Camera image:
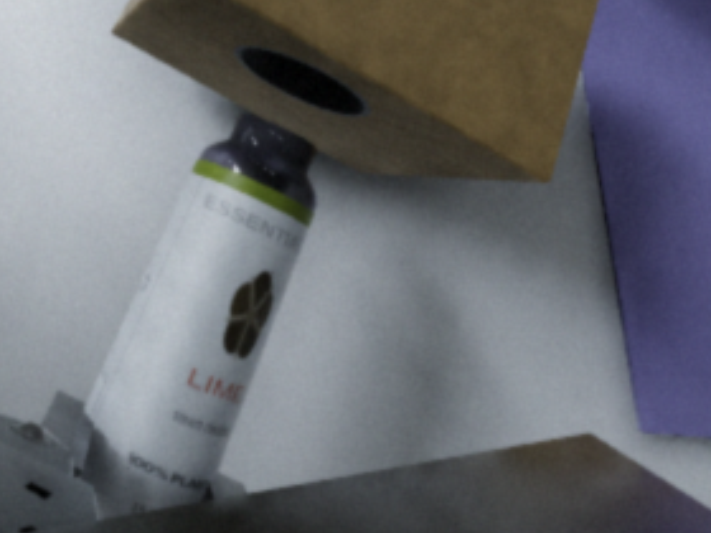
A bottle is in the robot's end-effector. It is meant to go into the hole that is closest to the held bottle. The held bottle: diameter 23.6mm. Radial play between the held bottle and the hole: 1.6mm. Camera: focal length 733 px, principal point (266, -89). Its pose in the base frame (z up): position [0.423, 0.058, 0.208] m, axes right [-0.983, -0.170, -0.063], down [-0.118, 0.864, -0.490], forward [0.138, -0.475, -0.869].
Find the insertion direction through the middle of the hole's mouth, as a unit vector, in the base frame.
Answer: [-0.26, -0.97, 0.00]

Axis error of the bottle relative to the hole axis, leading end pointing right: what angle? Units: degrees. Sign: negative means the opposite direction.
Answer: -1

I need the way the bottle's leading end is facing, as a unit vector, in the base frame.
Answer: [-0.24, -0.97, 0.03]

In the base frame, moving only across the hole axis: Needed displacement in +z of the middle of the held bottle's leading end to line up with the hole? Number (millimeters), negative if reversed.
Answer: -2

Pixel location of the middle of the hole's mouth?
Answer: (300, 82)

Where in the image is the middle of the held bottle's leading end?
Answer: (277, 132)

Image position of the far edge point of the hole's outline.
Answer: (294, 96)

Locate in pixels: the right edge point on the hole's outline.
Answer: (363, 112)

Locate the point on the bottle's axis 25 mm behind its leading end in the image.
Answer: (222, 266)

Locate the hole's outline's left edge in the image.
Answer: (239, 53)

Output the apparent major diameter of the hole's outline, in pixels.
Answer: 137

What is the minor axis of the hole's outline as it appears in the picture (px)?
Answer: 34

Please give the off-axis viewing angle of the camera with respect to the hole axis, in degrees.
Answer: 76

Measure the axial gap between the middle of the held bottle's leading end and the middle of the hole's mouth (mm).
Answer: 11

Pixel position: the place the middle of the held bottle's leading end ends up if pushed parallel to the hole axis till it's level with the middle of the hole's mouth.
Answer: (301, 79)
